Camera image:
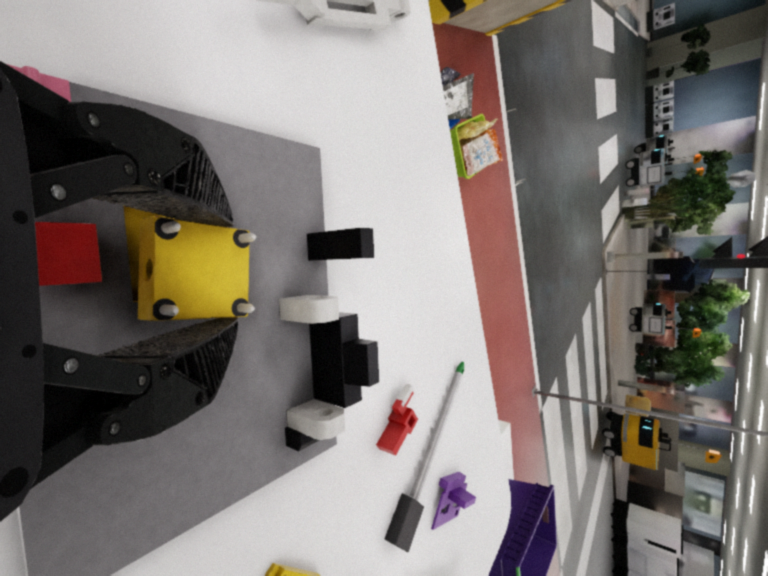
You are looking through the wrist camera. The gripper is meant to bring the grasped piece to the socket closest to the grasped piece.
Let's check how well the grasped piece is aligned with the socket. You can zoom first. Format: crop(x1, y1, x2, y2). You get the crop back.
crop(30, 180, 280, 430)
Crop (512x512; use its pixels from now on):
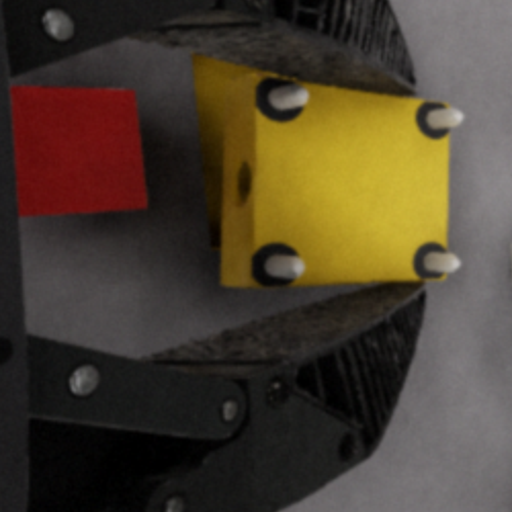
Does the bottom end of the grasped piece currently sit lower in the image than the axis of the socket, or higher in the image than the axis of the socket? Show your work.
Leading end at [325, 188], socket at [308, 149]
Gap along the axis ≈ 8.8 mm
Pushed straight in, it lands at [310, 188]
Its miss has a component of 39.3 px down in the image
Scale that way ≈ 3.91 px/mm
Offset = 39.3 / 3.91 = 10.1 mm
Answer: lower
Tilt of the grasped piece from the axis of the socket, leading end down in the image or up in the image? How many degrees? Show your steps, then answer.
Leading end at [325, 188]
30 mm back along its center line: [385, 185]
If it were straight, that would be at [383, 187]
The difference has a component of 1.3 px up in the image
At about 4.45 px/mm, that's 1.3 / 4.45 = 0.3 mm
Its rear end leans asin(0.3 / 30) = 1° that way, so its leading end points down in the image
Answer: 1° down
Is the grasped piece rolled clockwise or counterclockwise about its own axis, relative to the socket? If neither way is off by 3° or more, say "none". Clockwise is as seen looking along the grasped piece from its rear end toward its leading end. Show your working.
Across its leading end, its midline runs from [323, 279] to [327, 97]
Matched to the socket, that would run from [333, 278] to [316, 96]
So it's rolled about 6° clockwise
Answer: clockwise
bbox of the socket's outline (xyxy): [189, 46, 405, 253]
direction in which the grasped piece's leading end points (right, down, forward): [-0.78, -0.01, 0.62]
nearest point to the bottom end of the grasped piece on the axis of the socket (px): [323, 147]
